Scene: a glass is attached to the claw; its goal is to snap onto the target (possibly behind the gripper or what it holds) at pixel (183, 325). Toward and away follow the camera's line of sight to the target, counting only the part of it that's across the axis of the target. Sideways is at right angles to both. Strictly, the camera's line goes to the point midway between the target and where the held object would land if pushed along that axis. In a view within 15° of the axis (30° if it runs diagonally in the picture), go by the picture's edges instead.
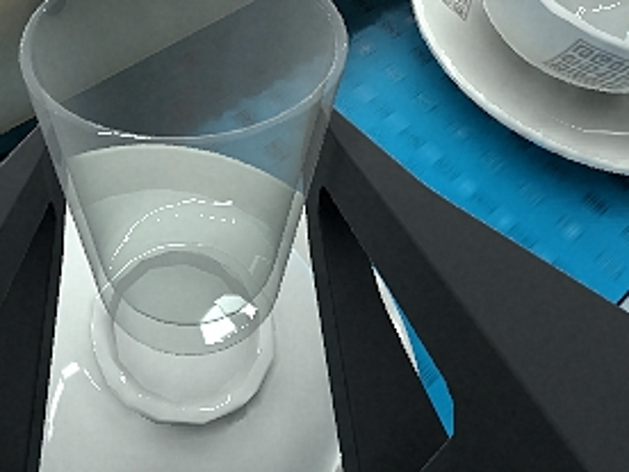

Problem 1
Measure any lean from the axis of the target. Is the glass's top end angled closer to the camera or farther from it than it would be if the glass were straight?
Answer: It's angled farther from the camera.

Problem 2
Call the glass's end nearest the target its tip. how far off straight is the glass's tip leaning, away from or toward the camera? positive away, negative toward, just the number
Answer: -8°

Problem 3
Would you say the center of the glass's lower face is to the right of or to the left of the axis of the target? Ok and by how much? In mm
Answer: 3.7 mm left

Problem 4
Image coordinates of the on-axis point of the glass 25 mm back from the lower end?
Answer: x=186, y=207

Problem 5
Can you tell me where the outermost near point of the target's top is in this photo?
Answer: x=143, y=416

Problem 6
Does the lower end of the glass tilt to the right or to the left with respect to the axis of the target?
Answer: right

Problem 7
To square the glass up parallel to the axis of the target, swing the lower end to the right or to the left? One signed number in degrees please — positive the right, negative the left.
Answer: -13

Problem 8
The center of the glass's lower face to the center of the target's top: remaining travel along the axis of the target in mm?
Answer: 15.9 mm

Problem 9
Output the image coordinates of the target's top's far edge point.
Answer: x=218, y=246

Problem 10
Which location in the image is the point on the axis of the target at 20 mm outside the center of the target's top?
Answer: x=196, y=298

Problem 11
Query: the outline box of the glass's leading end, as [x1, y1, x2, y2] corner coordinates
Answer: [101, 209, 275, 358]

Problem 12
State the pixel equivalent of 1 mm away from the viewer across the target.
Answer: 4.0

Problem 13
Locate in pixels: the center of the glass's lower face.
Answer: x=187, y=277

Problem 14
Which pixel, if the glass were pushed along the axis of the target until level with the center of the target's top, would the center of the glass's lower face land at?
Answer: x=178, y=299

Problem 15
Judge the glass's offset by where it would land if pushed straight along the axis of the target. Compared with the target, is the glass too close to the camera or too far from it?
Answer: Too far

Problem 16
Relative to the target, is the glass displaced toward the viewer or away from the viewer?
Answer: Away from the viewer
